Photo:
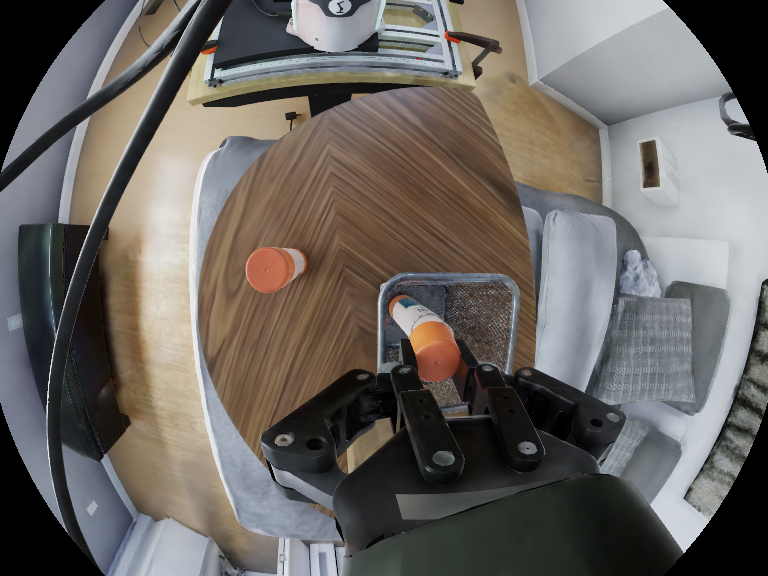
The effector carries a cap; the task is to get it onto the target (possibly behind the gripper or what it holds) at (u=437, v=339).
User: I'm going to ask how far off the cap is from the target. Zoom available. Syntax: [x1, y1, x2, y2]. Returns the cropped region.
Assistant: [370, 290, 470, 390]
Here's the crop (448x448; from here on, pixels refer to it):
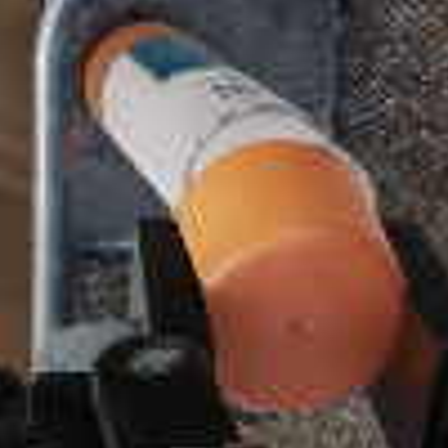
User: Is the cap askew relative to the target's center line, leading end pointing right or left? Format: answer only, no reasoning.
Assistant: right
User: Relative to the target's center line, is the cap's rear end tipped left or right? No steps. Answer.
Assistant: left
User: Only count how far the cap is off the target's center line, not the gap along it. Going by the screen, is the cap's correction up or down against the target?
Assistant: The correction is down on the screen.
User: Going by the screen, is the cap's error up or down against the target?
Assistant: The error is up on the screen.
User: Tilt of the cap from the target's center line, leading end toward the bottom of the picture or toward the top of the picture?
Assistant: up
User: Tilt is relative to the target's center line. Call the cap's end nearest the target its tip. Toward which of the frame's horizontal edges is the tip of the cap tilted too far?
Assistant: Toward the top edge
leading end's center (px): x=270, y=229
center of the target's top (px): x=303, y=221
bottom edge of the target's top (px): x=299, y=297
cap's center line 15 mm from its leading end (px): x=289, y=287
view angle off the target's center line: 28°
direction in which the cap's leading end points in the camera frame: [-0.01, -0.31, 0.95]
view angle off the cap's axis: 31°
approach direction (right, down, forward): [-0.18, -0.13, 0.98]
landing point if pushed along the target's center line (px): x=245, y=206
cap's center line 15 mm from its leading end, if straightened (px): x=309, y=266
